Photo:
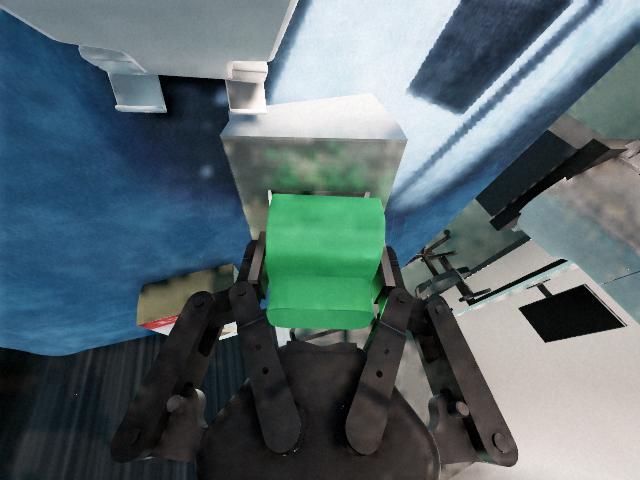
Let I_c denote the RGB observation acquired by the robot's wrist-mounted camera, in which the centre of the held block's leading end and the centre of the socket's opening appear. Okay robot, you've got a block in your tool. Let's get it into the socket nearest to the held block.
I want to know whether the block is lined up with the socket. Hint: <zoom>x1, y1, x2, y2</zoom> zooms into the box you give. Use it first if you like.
<zoom>200, 120, 430, 350</zoom>
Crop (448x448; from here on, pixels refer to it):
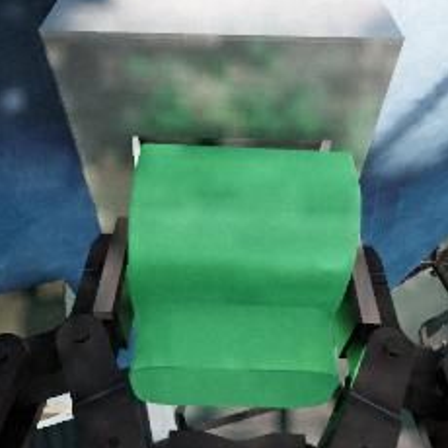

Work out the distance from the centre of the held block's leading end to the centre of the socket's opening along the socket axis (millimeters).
9.2

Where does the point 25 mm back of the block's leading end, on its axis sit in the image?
(236, 271)

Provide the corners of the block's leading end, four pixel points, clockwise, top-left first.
(131, 140), (350, 150), (312, 269), (151, 263)

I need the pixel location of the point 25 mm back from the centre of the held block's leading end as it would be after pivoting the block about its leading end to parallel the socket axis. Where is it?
(237, 271)

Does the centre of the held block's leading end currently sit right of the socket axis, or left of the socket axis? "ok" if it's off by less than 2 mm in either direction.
right

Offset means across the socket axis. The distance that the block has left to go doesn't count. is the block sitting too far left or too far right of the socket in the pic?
too far right

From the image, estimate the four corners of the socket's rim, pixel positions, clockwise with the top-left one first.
(122, 136), (332, 139), (303, 257), (147, 255)

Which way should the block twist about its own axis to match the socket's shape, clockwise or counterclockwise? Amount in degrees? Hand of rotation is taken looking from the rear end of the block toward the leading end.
1° counterclockwise

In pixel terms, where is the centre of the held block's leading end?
(236, 215)

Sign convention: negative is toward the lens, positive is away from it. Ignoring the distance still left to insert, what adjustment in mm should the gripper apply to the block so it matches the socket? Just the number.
4.5

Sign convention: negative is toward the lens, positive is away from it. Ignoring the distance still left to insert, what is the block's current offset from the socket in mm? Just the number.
-4.5

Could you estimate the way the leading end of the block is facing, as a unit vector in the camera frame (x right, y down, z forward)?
[0.01, -0.76, 0.65]

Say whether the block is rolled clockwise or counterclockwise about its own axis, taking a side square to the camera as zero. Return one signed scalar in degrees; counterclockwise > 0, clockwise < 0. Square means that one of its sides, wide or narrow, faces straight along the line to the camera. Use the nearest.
-3

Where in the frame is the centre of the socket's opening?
(226, 205)
